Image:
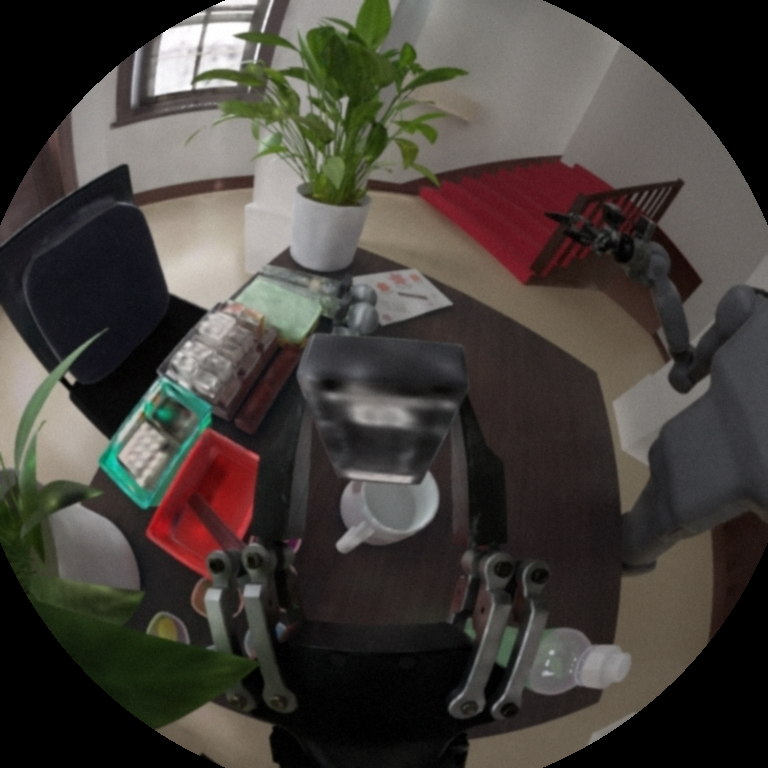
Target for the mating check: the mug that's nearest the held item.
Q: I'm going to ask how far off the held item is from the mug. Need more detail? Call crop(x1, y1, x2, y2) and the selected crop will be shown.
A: crop(210, 290, 620, 700)
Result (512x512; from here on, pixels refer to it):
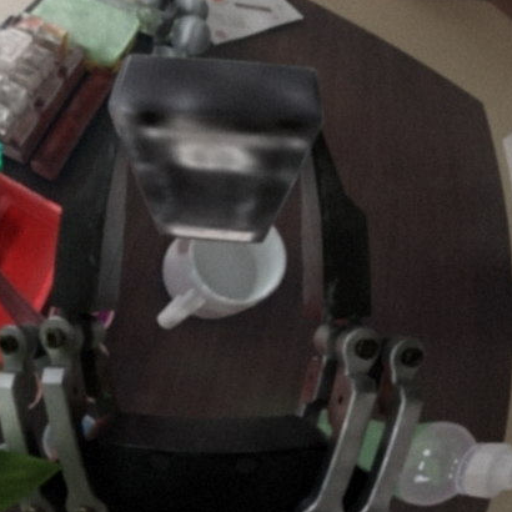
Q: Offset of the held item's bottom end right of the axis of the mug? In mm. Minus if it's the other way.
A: -50.1
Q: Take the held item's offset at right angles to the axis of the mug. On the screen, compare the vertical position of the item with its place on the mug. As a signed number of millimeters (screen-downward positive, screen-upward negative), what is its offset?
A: +8.6 mm
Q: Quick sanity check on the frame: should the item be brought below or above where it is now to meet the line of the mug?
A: Above
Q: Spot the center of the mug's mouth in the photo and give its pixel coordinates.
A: (239, 254)
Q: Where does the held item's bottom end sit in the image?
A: (213, 226)
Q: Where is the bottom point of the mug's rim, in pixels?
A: (240, 301)
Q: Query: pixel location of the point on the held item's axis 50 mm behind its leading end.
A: (214, 187)
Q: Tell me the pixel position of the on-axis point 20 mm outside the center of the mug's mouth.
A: (248, 248)
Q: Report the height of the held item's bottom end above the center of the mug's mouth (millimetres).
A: 95.2 mm
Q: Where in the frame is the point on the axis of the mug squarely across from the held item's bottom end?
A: (296, 217)
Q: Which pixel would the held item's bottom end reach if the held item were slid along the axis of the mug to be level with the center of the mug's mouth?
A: (177, 260)
